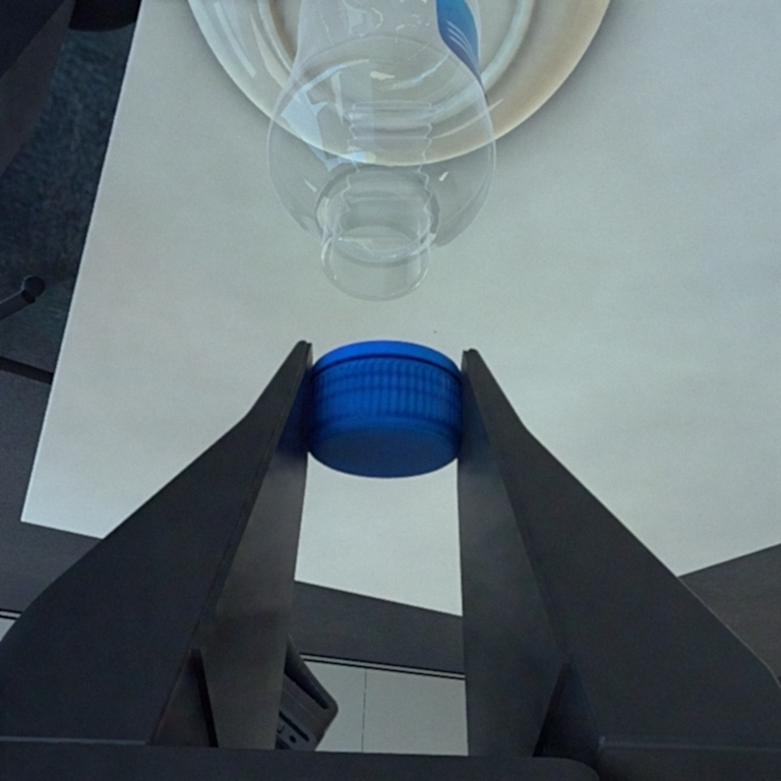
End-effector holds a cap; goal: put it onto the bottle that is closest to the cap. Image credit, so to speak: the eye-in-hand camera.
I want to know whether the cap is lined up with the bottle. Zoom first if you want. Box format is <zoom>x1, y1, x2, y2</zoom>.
<zoom>150, 90, 580, 520</zoom>
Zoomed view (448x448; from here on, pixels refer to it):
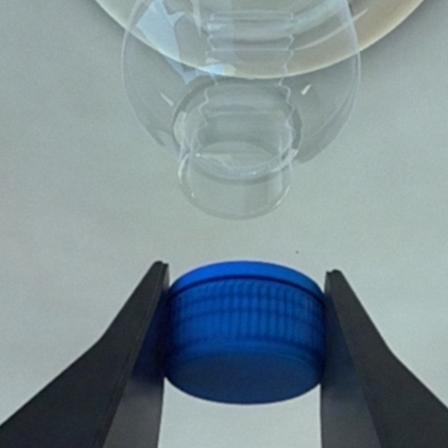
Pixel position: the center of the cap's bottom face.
[245, 303]
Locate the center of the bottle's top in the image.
[234, 180]
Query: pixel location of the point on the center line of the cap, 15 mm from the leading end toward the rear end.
[244, 372]
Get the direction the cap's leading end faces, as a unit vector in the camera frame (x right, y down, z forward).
[0.01, -0.88, 0.47]
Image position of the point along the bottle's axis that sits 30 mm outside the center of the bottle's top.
[227, 281]
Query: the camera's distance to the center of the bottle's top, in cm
14.9 cm
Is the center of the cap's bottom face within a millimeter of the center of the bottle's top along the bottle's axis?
no
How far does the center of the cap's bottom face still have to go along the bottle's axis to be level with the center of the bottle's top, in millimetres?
34.7 mm
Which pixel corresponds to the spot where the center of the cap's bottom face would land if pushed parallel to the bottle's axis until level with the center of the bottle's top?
[250, 184]
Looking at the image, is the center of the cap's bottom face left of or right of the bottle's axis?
right
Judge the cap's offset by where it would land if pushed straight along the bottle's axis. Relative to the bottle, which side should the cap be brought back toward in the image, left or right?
Left
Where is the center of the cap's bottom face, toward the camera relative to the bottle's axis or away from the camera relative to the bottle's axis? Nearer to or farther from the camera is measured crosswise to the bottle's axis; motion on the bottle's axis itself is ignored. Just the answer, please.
away
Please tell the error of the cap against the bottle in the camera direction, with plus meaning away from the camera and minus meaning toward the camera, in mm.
+0.9 mm
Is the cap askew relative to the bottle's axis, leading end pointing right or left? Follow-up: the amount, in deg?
left, 2 degrees
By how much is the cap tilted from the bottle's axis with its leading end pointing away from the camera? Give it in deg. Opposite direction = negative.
-8
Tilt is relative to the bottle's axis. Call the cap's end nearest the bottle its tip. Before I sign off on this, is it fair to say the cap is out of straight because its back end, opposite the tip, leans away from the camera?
Yes
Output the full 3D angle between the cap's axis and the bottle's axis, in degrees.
8 degrees
